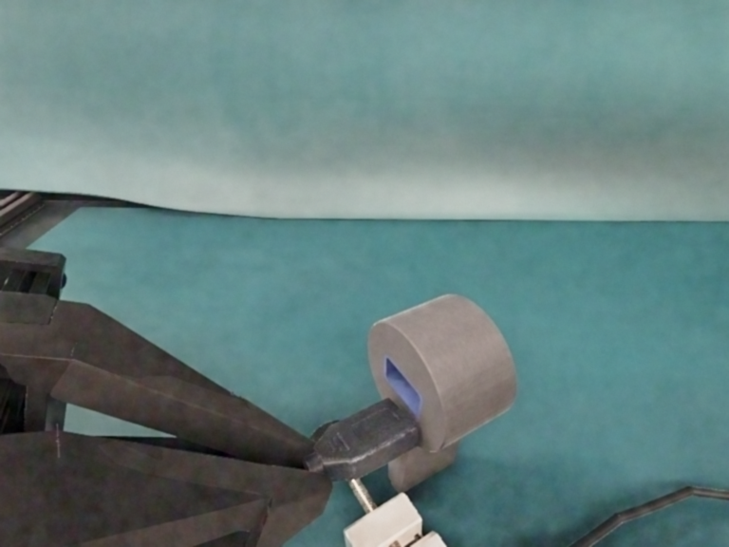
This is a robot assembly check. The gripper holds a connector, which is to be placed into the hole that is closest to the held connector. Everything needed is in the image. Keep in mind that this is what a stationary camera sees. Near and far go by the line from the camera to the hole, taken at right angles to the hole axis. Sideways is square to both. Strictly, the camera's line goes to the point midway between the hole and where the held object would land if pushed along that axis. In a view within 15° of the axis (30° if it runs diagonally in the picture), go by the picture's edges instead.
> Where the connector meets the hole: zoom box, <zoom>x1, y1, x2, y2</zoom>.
<zoom>290, 330, 470, 510</zoom>
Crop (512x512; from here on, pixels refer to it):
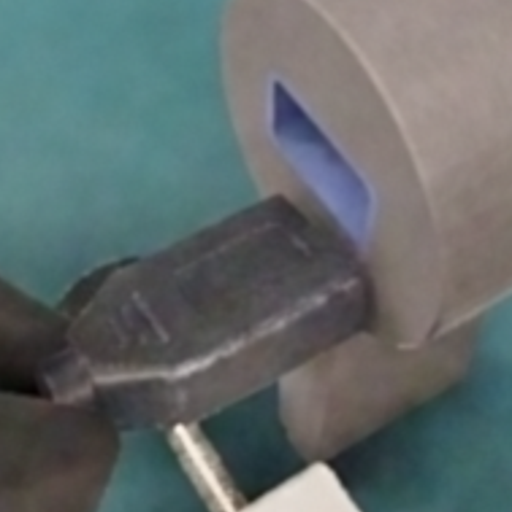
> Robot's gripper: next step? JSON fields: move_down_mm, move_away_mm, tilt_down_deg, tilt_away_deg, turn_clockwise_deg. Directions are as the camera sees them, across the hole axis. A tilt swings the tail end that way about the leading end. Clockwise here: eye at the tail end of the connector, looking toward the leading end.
{"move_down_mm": -9.9, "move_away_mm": -5.9, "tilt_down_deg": 0, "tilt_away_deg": -1, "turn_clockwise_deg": 13}
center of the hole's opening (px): (317, 160)
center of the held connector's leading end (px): (323, 257)
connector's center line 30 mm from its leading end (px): (88, 380)
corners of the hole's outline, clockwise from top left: (274, 74), (371, 189), (363, 250), (271, 135)
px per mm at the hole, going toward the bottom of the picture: 9.0
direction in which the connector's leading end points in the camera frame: [0.87, -0.30, 0.40]
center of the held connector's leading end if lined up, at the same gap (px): (302, 168)
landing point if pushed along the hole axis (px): (339, 249)
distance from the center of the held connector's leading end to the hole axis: 11.5 mm
